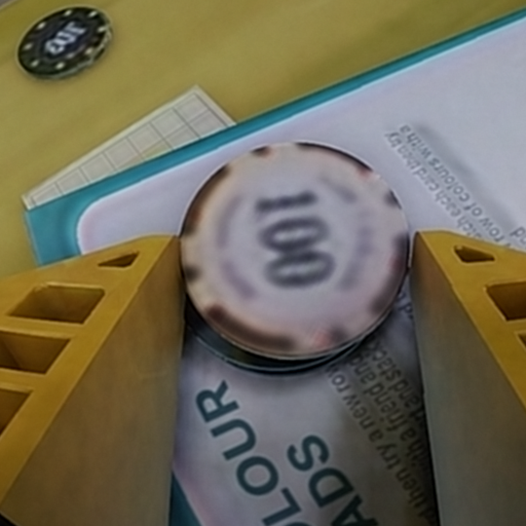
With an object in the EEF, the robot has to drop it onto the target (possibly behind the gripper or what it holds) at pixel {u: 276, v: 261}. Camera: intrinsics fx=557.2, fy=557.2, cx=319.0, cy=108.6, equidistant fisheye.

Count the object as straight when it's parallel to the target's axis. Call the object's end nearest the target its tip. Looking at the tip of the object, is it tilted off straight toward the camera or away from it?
Away

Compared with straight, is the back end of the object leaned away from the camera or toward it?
Toward the camera

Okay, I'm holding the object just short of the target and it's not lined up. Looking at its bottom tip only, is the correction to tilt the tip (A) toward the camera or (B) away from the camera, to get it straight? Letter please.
A

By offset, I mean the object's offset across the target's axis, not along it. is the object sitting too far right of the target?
yes
